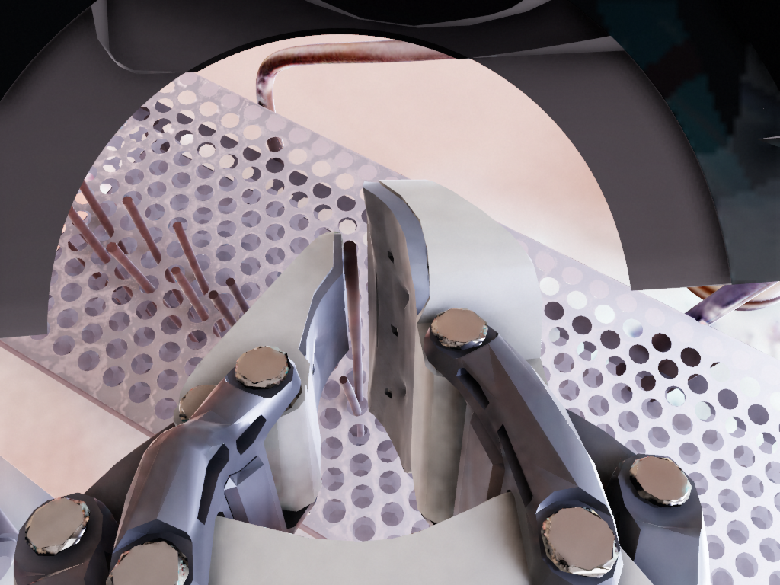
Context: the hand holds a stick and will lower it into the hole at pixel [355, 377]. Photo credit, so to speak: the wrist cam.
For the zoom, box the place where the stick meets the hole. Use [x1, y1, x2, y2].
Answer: [290, 340, 420, 470]
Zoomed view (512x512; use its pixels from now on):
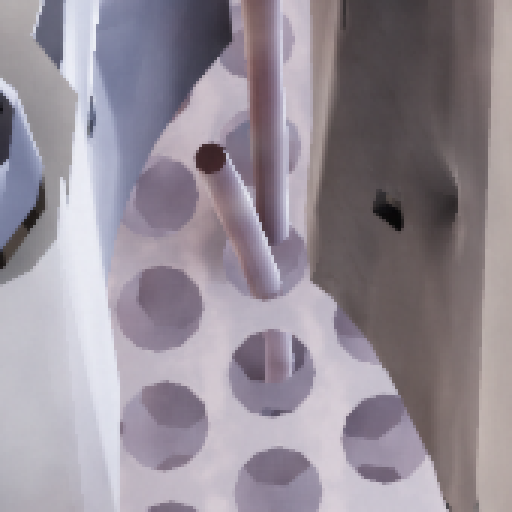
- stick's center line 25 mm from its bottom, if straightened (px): (269, 154)
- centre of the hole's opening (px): (259, 147)
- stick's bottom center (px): (272, 228)
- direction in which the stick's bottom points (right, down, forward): [-0.03, 0.40, 0.91]
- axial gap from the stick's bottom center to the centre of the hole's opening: 4.1 mm
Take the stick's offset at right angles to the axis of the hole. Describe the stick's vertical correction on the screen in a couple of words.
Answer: Move it up
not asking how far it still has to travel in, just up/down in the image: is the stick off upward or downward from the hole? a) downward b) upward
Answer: a
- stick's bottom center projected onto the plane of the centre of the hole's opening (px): (273, 239)
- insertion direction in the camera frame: [-0.03, 0.40, 0.92]
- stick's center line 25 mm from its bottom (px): (267, 152)
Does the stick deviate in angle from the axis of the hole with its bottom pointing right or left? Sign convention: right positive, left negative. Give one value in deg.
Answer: 0.4
